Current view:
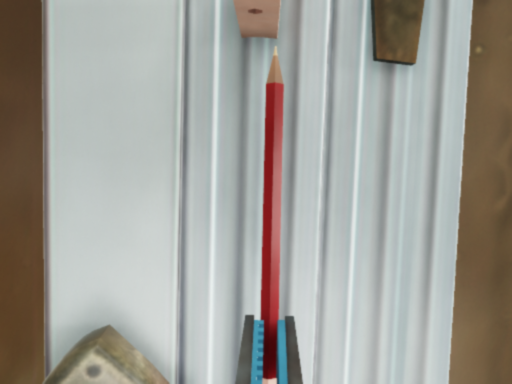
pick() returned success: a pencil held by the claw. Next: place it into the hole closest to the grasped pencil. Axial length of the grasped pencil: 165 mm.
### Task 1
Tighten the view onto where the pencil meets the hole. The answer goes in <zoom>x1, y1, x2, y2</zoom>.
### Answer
<zoom>200, 0, 330, 130</zoom>
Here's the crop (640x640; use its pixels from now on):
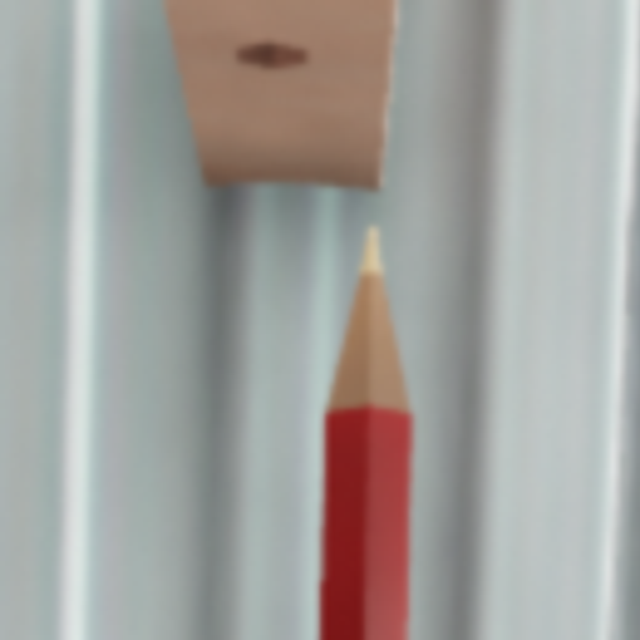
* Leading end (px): (372, 228)
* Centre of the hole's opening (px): (271, 56)
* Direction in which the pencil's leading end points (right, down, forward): [0.02, -1.00, 0.03]
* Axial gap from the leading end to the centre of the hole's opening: 13.6 mm
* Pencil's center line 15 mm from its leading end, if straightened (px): (365, 413)
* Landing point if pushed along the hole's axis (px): (378, 57)
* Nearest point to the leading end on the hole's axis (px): (266, 226)
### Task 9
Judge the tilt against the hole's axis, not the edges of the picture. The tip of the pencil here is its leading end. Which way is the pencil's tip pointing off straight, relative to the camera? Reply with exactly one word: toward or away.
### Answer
away
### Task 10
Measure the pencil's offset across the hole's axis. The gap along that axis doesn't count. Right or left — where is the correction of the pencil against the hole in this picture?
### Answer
Left
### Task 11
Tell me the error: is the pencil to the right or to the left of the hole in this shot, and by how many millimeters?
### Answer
To the right, 8.8 millimeters
